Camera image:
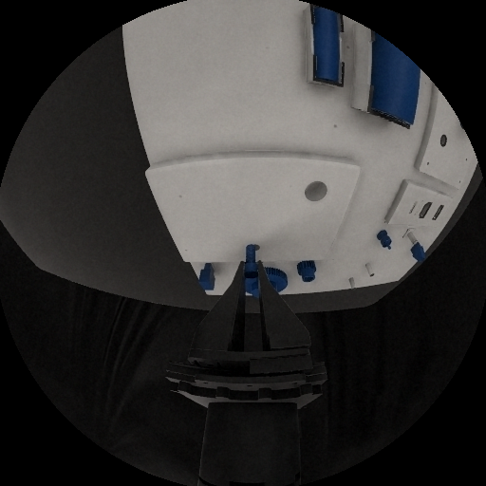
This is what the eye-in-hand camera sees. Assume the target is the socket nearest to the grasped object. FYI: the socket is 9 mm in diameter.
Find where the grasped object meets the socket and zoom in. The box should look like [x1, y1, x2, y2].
[190, 200, 290, 300]
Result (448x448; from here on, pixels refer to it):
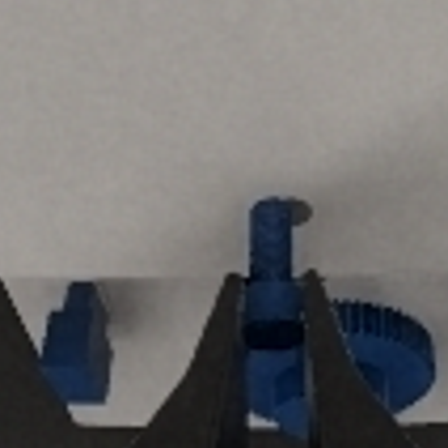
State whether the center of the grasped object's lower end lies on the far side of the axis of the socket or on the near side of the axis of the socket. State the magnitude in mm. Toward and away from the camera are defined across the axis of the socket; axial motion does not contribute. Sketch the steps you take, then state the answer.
Leading end at (271, 210), socket at (290, 213)
Gap along the axis ≈ 0.6 mm
Pushed straight in, it lands at (271, 208)
Its miss has a component of 5.4 px to the near side
Scale that way ≈ 3.21 px/mm
Offset = 5.4 / 3.21 = 1.7 mm
=> Near side, 1.7 mm
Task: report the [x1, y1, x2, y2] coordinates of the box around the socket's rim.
[267, 198, 312, 227]
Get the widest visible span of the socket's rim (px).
44 px
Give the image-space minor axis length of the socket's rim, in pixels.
28 px
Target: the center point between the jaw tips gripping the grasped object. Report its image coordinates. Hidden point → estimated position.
(276, 296)
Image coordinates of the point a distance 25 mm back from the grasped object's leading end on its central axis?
(272, 319)
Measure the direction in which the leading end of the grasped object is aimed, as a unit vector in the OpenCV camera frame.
[0.02, -0.77, 0.64]
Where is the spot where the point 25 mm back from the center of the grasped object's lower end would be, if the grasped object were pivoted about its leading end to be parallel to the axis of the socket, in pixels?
(271, 316)
